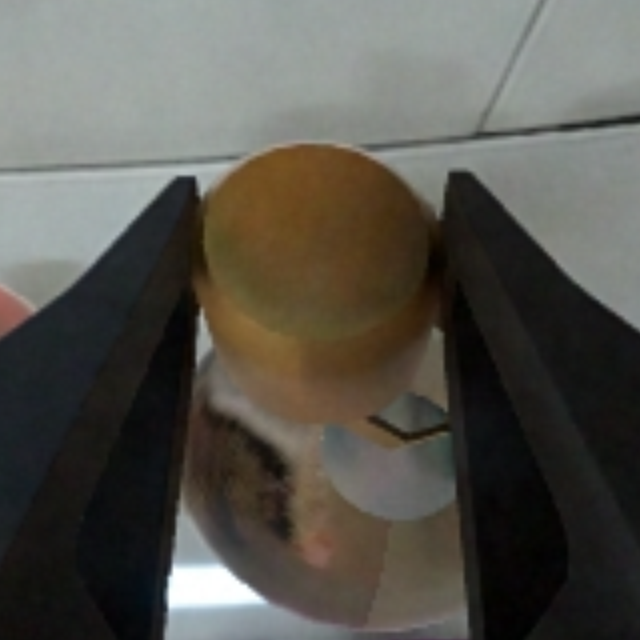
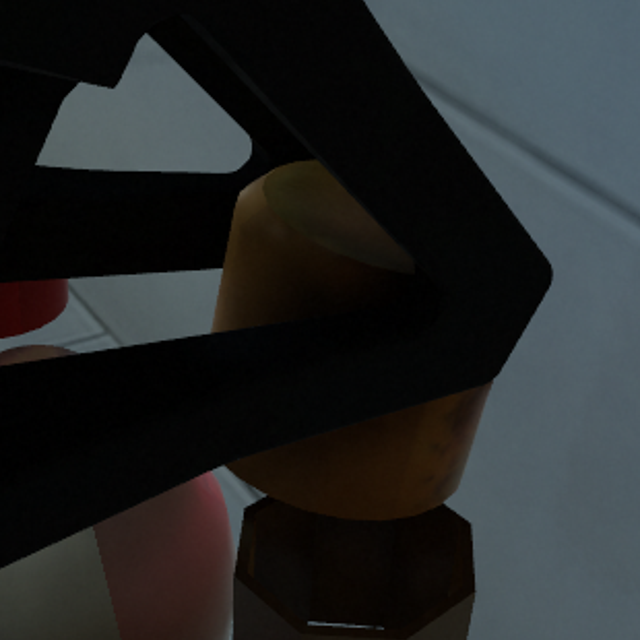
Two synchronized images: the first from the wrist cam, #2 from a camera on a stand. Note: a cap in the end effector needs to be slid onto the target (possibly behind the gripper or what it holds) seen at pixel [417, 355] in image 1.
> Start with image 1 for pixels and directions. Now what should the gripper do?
Tilt the cap's rear end 11° toward the bottom of the picture, pivoting on its bottom. Shift the cap 15 mm to the right and 4 mm toward the bottom of the picture. Then push it straight on.
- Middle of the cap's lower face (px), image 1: (320, 323)
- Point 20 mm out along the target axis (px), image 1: (438, 332)
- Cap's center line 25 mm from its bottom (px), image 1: (327, 249)
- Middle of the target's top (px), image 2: (357, 548)
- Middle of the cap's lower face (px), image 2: (333, 432)
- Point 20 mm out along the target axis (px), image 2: (371, 408)
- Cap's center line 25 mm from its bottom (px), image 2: (386, 249)
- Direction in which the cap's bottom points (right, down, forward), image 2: [-0.28, 0.83, 0.48]
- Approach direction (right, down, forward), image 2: [-0.11, 0.80, 0.58]
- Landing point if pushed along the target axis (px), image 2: (331, 458)
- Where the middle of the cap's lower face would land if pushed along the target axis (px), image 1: (319, 328)
